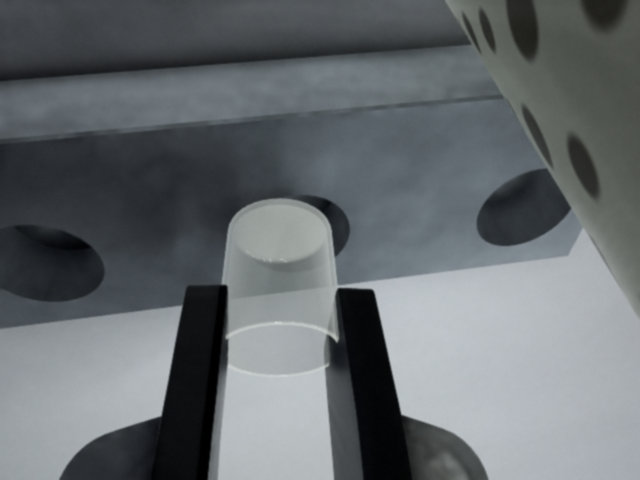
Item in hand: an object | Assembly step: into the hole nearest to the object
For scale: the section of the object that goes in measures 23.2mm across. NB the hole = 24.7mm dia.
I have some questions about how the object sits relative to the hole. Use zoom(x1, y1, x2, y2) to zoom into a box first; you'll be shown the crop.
zoom(100, 110, 390, 400)
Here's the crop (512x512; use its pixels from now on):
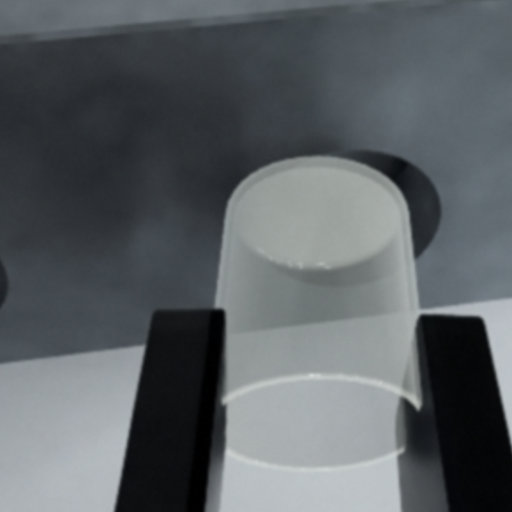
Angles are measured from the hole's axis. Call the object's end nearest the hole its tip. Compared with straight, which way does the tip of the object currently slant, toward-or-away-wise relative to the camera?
Toward the camera
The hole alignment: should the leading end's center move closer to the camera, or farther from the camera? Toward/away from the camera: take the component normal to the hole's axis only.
farther
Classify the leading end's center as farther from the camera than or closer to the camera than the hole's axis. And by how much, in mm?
closer, 4.5 mm
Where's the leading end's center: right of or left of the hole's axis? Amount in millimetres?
left, 3.7 mm
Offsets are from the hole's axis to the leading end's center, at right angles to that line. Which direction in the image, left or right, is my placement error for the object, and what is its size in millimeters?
Left, 3.7 mm
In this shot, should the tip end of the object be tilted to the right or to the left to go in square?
It should be tilted to the left.
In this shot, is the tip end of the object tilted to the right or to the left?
It's tilted to the right.
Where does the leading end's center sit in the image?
(318, 213)
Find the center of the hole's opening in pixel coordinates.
(348, 223)
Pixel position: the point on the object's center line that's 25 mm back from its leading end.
(318, 395)
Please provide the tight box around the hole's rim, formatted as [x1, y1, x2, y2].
[253, 150, 440, 286]
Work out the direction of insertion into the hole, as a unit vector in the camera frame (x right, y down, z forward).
[-0.15, -0.69, 0.70]
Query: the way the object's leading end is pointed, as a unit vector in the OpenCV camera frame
[-0.05, -0.79, 0.61]
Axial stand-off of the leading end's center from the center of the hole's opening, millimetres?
2.0 mm
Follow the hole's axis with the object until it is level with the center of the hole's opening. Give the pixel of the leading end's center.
(316, 203)
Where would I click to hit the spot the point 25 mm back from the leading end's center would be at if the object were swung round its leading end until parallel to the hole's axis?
(340, 377)
